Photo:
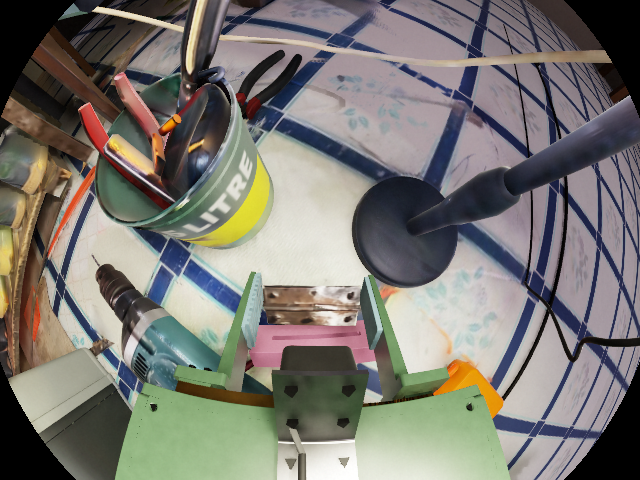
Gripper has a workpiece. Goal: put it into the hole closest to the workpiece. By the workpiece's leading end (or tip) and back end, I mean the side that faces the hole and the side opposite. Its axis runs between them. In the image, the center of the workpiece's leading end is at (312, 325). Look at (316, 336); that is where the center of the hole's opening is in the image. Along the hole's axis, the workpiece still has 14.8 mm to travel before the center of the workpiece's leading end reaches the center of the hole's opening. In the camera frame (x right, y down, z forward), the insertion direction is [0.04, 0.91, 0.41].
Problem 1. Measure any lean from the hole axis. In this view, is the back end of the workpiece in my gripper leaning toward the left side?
No

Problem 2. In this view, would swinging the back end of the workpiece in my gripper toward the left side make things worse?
No

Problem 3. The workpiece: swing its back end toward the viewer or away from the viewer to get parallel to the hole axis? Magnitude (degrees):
1 degree away
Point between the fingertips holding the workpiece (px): (311, 287)
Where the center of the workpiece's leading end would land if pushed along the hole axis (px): (313, 337)
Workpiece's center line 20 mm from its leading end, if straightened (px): (310, 306)
